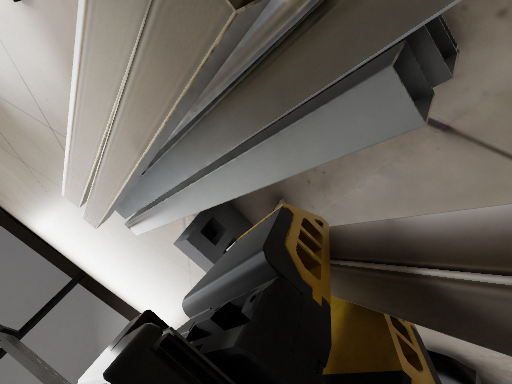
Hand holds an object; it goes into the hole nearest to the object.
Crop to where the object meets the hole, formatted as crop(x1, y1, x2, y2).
crop(190, 180, 290, 280)
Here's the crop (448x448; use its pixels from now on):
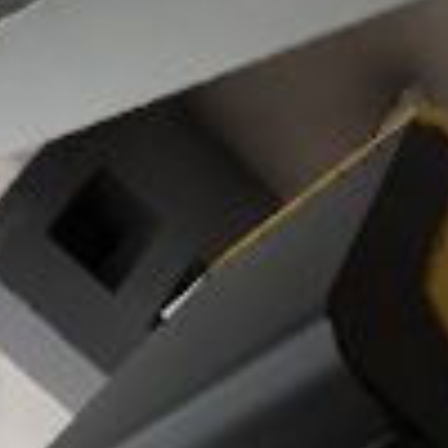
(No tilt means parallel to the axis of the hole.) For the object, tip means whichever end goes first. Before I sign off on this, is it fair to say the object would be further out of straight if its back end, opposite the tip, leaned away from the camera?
No
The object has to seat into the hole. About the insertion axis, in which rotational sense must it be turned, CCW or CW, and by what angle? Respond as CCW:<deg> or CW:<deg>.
CCW:10.1
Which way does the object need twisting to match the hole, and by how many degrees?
Counterclockwise, 10.1°
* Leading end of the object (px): [219, 317]
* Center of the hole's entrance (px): [204, 319]
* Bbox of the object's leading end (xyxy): [160, 258, 276, 378]
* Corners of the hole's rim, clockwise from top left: [197, 254], [258, 313], [212, 385], [147, 326]
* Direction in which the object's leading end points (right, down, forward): [-0.26, 0.18, 0.95]
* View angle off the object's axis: 11.4 degrees
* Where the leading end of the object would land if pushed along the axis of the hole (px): [203, 320]
